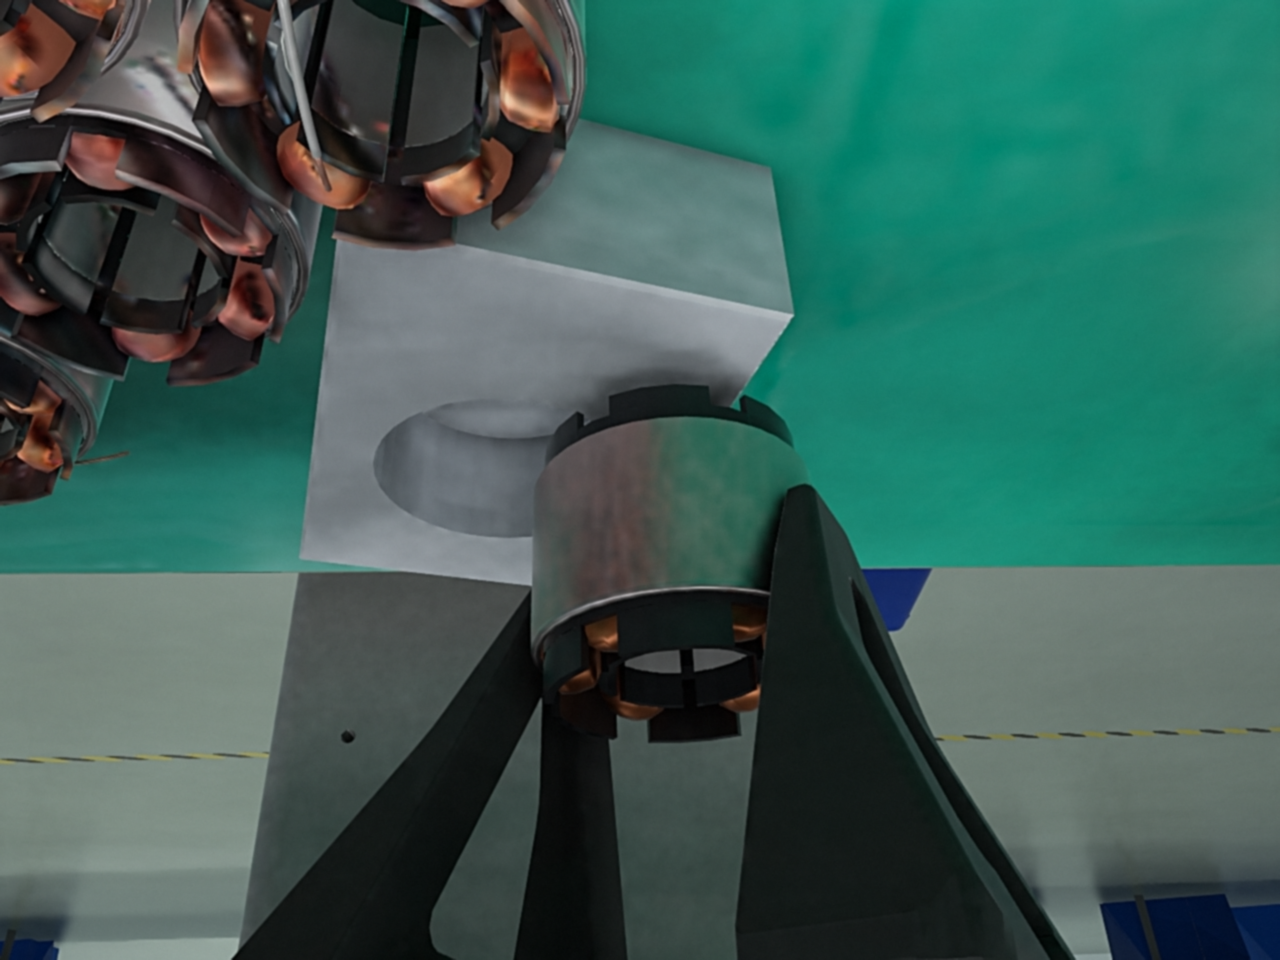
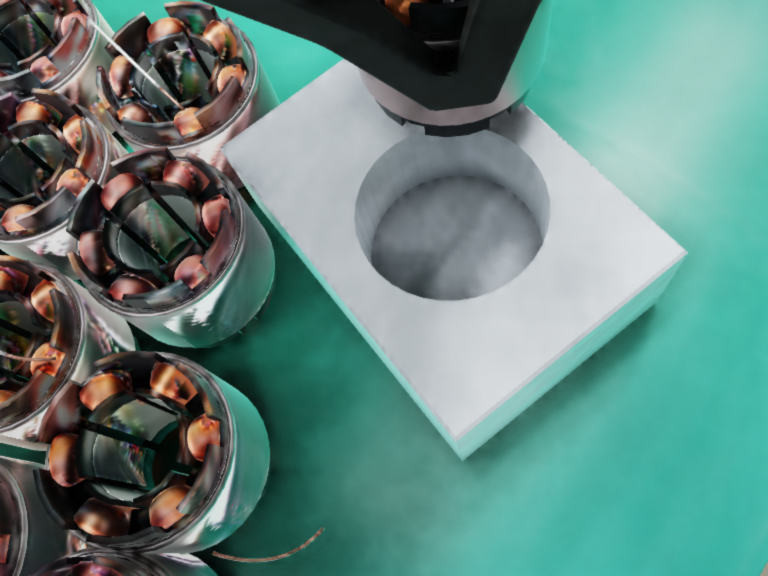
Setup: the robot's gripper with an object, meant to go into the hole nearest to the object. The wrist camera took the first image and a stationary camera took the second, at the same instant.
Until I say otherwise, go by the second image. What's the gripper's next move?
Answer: Move the object 3.6 mm to the left and 34.1 mm toward the viewer. Then guide it straight in.
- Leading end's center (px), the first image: (669, 459)
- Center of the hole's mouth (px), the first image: (503, 475)
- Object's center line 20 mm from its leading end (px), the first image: (677, 568)
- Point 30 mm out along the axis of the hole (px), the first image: (497, 626)
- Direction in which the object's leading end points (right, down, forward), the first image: [-0.05, -0.85, 0.53]
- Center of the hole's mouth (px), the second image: (450, 208)
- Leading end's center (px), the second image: (451, 65)
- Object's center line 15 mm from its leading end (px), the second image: (448, 21)
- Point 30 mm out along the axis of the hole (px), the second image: (441, 139)
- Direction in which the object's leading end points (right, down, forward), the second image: [0.13, 0.35, 0.93]
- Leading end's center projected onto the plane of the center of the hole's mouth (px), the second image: (453, 88)
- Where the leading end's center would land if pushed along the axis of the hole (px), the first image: (666, 413)

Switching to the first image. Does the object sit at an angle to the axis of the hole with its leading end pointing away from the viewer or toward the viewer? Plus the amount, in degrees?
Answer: 1° toward

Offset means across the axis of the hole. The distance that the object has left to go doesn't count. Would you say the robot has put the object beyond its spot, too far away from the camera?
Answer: No
